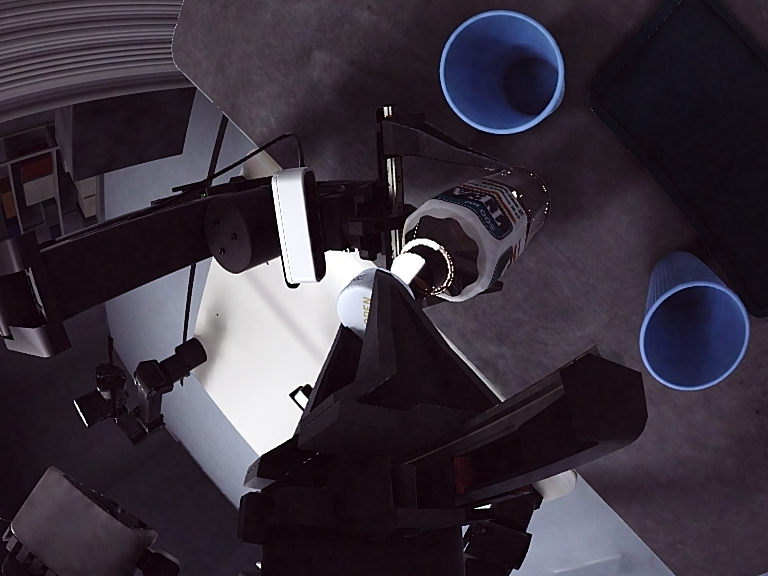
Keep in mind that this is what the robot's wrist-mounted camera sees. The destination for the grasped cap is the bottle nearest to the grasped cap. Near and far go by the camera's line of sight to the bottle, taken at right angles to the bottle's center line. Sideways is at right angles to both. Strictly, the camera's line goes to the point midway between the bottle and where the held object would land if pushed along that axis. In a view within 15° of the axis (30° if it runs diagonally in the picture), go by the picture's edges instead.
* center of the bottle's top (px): [411, 276]
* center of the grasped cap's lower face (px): [383, 298]
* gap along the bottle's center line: 25.2 mm
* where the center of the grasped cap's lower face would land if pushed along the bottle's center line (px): [412, 277]
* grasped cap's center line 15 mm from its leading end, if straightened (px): [362, 313]
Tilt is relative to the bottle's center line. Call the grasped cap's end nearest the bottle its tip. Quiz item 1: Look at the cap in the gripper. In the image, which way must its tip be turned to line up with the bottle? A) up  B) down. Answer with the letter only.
B
